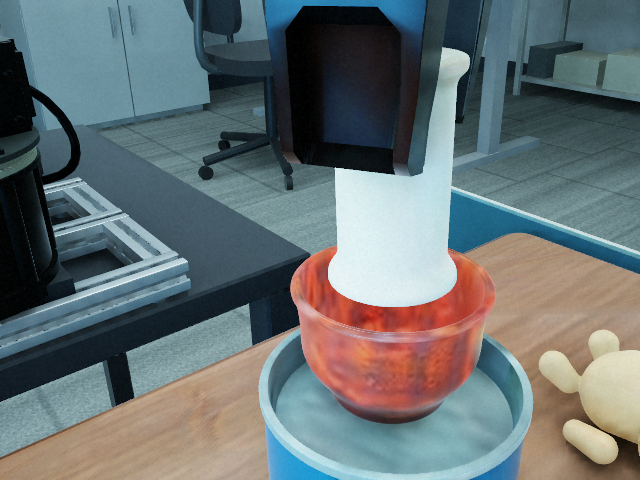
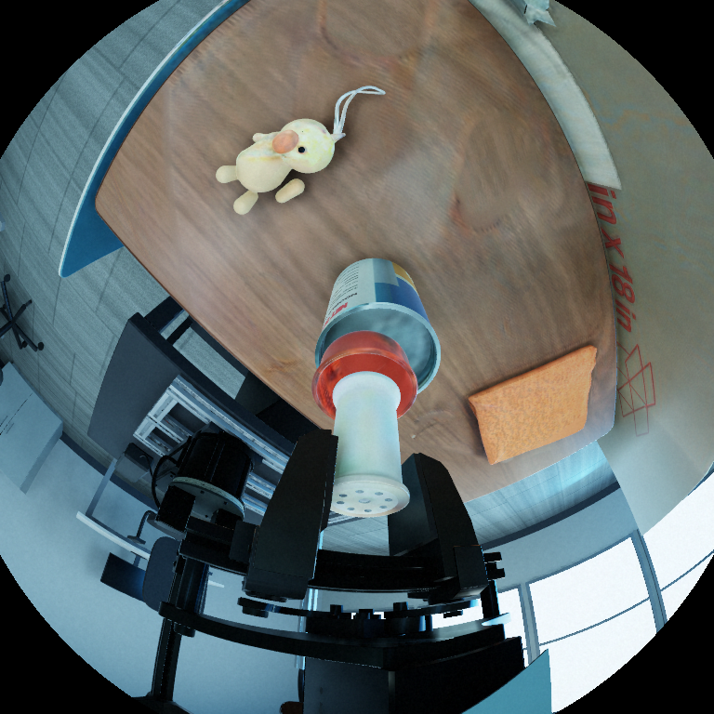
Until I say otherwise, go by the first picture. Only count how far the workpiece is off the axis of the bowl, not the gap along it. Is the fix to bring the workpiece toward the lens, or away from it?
Away from the lens, 1 mm.
